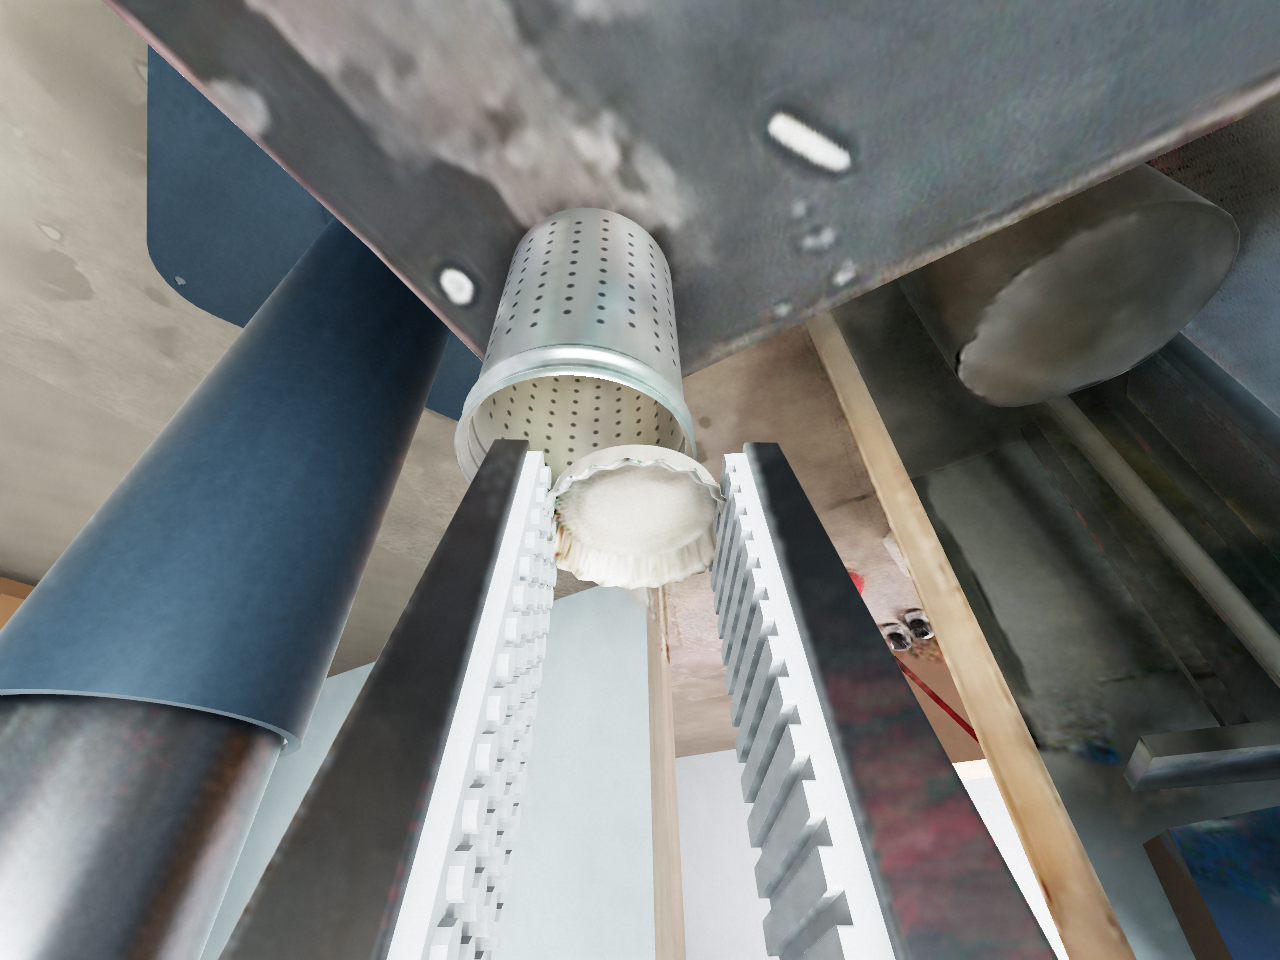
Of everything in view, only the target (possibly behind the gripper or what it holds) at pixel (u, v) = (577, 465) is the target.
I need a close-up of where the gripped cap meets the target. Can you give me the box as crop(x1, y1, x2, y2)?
crop(350, 160, 880, 690)
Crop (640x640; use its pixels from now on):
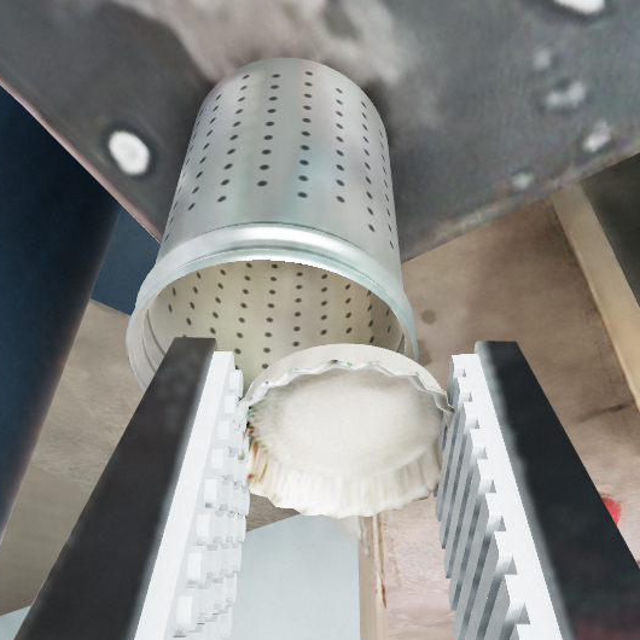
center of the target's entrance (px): [275, 369]
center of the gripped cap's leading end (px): [344, 413]
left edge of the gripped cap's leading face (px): [241, 409]
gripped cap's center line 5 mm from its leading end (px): [344, 445]
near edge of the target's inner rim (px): [271, 258]
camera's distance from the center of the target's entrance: 8.2 cm
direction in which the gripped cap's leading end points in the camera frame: [-0.01, -0.72, 0.69]
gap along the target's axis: 7 mm
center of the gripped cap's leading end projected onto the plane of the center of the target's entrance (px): [344, 368]
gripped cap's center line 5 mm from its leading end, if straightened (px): [345, 447]

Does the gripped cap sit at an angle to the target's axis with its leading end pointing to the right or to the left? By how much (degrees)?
right, 1°

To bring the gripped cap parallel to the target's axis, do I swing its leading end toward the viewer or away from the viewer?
toward

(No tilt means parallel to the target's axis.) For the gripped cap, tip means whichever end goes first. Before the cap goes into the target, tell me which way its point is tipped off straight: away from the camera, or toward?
Away
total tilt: 4°
